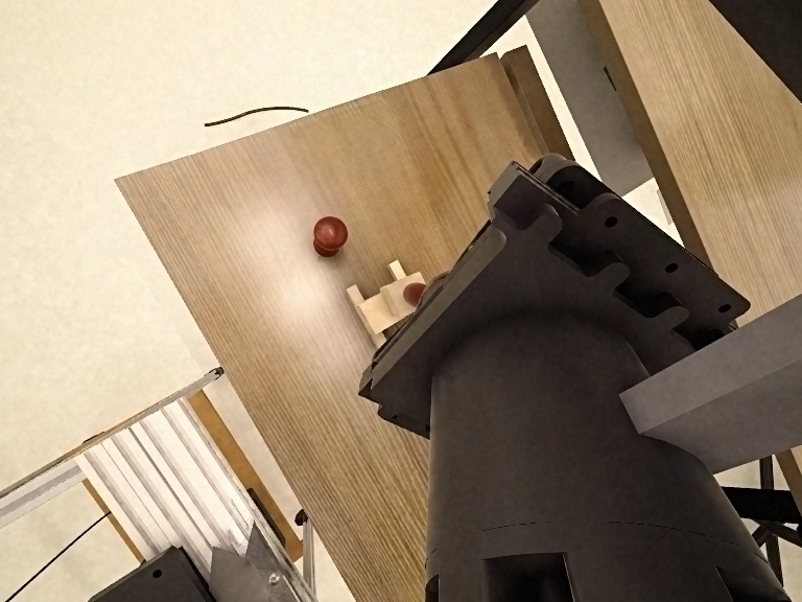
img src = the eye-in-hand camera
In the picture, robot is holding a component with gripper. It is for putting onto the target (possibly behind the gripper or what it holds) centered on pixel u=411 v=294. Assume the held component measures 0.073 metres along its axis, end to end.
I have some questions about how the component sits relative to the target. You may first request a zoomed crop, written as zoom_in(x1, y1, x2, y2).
zoom_in(340, 220, 450, 330)
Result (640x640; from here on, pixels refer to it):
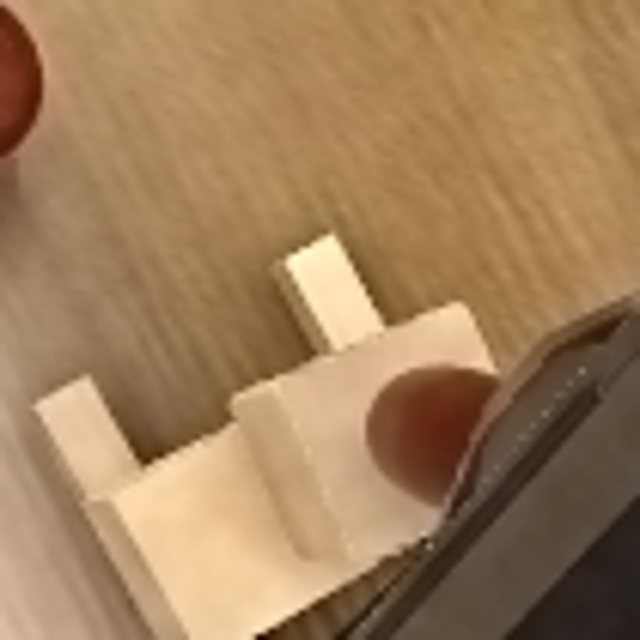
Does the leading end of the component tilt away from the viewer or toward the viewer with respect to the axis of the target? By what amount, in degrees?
Away, 5°
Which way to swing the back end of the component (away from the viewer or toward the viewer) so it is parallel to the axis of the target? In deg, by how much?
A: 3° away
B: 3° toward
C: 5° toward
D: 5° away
D
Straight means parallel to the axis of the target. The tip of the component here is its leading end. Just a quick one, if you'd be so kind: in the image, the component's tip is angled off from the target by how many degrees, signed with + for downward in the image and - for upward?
-8°
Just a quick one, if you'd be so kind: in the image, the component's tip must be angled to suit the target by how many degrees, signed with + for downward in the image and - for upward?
+8°
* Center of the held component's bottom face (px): (423, 428)
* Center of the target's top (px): (414, 431)
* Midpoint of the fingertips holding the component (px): (596, 409)
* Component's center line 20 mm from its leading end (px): (463, 442)
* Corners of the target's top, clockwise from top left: (274, 381), (469, 296), (548, 479), (356, 569)
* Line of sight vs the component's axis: 16°
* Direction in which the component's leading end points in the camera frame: [-0.22, -0.11, 0.97]
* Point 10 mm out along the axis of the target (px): (438, 426)
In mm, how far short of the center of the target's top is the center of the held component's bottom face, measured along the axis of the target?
Can't tell exactly from this far: about 0 to 17 mm. A closer look would help.
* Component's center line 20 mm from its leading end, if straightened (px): (473, 418)
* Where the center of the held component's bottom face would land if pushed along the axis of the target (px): (416, 430)
